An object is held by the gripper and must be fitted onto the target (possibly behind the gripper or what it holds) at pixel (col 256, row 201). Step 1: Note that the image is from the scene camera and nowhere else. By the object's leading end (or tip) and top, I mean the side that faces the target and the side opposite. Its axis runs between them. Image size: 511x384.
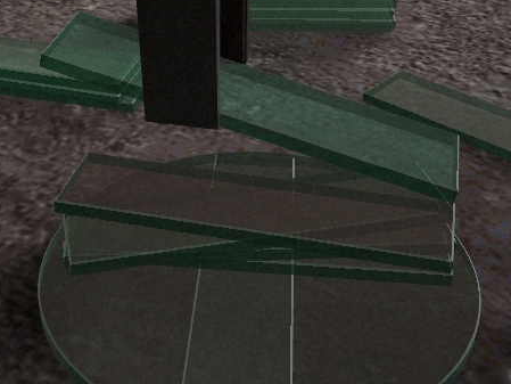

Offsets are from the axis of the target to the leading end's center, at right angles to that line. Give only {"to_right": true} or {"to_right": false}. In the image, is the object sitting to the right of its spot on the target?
{"to_right": false}
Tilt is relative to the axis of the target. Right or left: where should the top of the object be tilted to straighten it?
left
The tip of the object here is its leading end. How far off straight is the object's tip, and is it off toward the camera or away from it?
3°, away from the camera
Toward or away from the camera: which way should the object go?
Toward the camera
